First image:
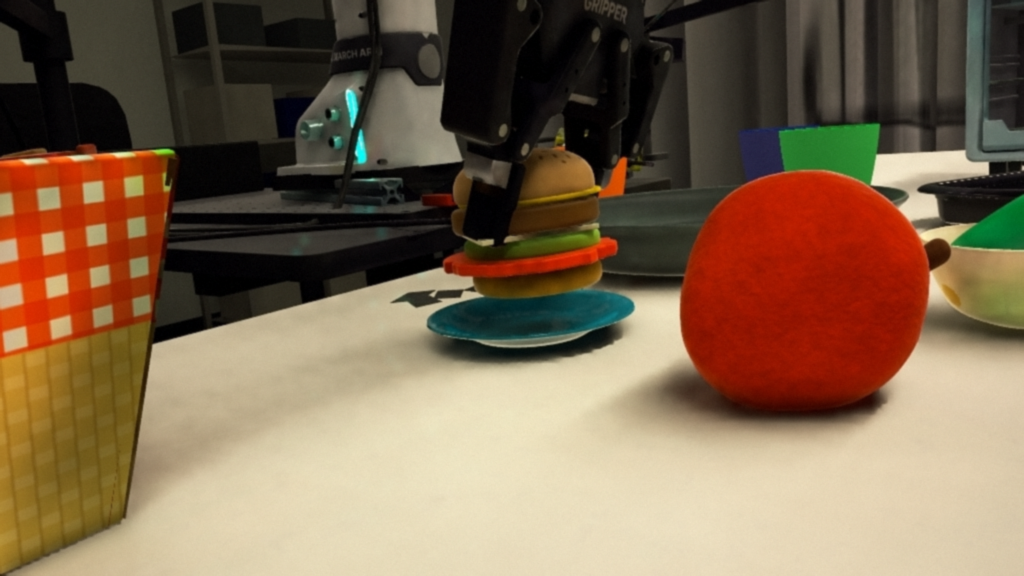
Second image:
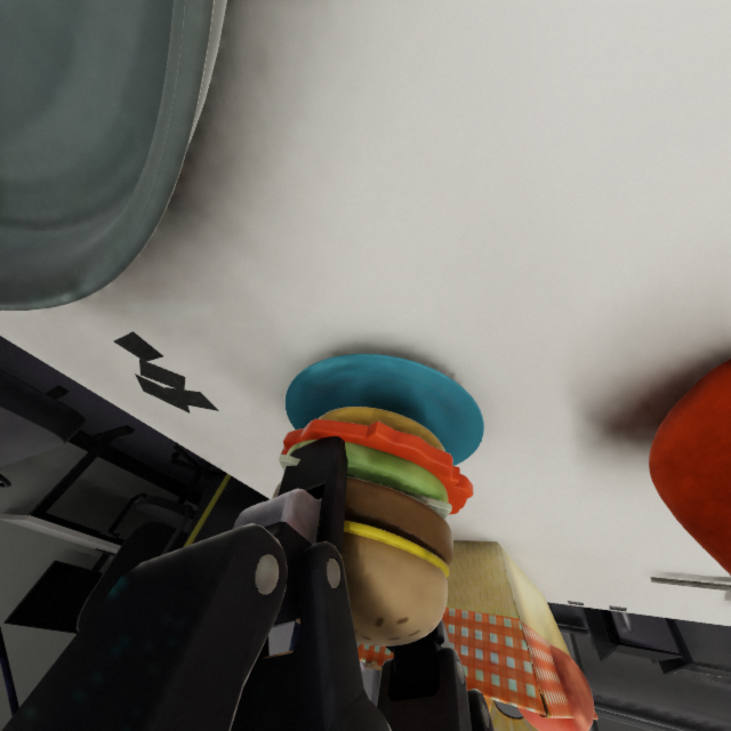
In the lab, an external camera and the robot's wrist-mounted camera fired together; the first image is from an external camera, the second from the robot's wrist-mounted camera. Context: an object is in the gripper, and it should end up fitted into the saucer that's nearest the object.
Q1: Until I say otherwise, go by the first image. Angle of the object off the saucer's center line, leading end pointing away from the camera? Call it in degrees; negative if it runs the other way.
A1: -1
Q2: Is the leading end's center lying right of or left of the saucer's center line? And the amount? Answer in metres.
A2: right, 0.005 m
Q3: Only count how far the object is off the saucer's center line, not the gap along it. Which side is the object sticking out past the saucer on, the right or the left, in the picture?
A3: right
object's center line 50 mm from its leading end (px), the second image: (350, 574)
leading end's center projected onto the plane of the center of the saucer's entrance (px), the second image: (380, 424)
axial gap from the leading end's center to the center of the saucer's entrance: 0.011 m
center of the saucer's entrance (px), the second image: (380, 429)
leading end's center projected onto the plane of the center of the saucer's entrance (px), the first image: (540, 309)
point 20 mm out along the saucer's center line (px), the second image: (373, 467)
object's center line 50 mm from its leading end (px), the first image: (527, 182)
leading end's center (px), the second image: (377, 443)
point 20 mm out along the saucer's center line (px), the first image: (526, 269)
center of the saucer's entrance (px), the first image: (530, 310)
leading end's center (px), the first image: (538, 287)
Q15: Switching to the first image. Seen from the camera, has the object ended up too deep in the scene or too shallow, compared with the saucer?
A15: Too deep
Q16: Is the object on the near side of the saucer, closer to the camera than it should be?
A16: No
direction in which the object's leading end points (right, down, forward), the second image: [0.21, -0.70, 0.69]
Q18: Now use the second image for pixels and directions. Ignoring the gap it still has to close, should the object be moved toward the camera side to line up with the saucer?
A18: No
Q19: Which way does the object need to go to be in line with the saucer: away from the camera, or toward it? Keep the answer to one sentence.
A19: It needs to go away from the camera.
